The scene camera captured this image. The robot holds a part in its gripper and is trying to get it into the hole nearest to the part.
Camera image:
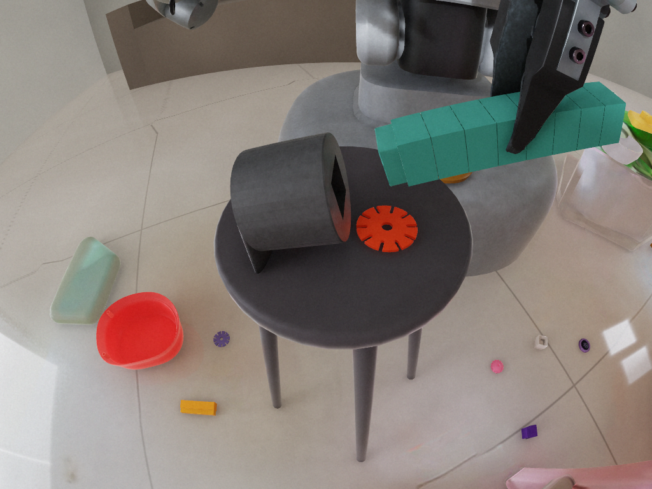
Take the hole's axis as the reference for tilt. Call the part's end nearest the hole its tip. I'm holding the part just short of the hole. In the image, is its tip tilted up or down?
Down
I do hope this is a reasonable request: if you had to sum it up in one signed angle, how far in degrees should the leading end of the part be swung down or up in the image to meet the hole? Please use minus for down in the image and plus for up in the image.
+7°
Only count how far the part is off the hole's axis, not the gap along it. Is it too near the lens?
Yes
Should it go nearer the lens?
No
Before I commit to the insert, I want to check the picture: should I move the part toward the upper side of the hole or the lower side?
Move it toward the lower side in the picture.
